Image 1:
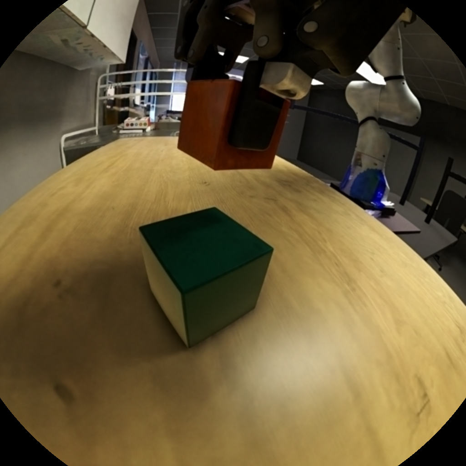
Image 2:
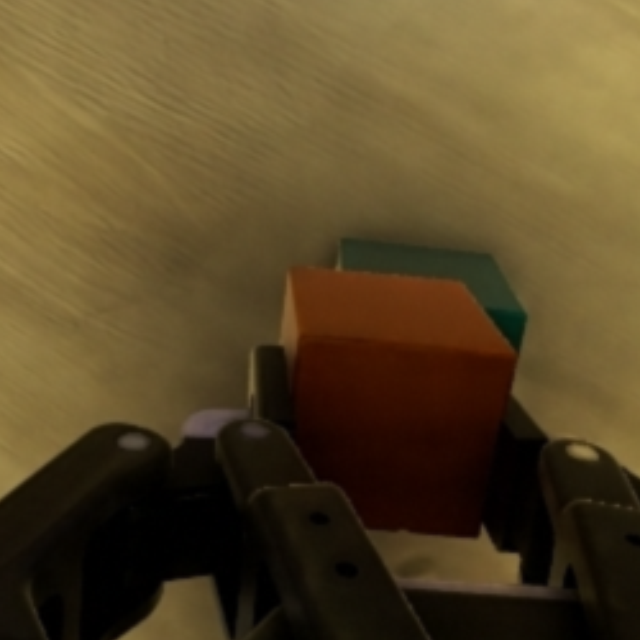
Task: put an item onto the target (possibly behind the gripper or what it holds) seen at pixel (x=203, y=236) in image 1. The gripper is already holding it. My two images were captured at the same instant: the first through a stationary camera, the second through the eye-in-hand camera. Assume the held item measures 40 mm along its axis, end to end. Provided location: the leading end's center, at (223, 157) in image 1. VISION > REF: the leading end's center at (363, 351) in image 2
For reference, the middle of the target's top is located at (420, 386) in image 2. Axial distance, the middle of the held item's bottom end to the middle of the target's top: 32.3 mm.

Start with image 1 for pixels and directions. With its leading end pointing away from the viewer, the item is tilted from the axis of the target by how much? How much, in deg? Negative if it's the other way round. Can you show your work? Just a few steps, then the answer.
If it were straight, the item would be seen about 79° from end-on
It's seen about 76° from end-on
Its rear end leans 79 - 76 = 3° toward the viewer, so its leading end points away from the viewer
Answer: 3

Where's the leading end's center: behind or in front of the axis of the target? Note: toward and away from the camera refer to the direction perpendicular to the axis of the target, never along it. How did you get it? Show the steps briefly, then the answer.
Image 1: leading end at (223, 157), target at (203, 236)
Image 2: leading end at (363, 351), target at (420, 386)
Let g be the gap along the axis, d the offset away from image 1's camera, and s the offset to the right in image 1
s ≈ 6.7 mm
In image 1 it looks 43.5 mm out along the axis: 0.82 g + 0.57 d - 0.02 s = 43.5
In image 2 it looks -10.0 mm out along the axis: 0.48 g - 0.74 d - 0.47 s = -10.0
Solving: g = 32.2 mm, d = 30.2 mm
Answer: Behind

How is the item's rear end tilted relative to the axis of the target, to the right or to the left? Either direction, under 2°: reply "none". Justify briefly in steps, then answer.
Leading end at (223, 157)
30 mm back along its center line: (235, 104)
If it were straight, that would be at (230, 104)
The difference has a component of 4.8 px to the right
At about 1.96 px/mm, that's 4.8 / 1.96 = 2.4 mm
Its rear end leans asin(2.4 / 30) = 5° that way, so its leading end points to the left
Answer: Right

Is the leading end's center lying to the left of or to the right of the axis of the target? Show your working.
Leading end at (223, 157), target at (203, 236)
Gap along the axis ≈ 32.3 mm
Pushed straight on, it lands at (217, 209)
Its miss has a component of 12.3 px to the right
Scale that way ≈ 1.83 px/mm
Offset = 12.3 / 1.83 = 6.7 mm
Answer: Right
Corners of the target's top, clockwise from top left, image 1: (137, 225), (215, 205), (275, 247), (181, 293)
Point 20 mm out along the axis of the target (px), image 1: (205, 198)
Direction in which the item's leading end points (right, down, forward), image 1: [-0.21, 0.80, 0.57]
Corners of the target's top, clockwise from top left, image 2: (341, 291), (530, 314), (493, 475), (319, 452)
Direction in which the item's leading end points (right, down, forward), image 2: [0.00, -0.29, 0.96]
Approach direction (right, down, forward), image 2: [0.09, -0.32, 0.94]
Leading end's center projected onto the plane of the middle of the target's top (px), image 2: (359, 299)
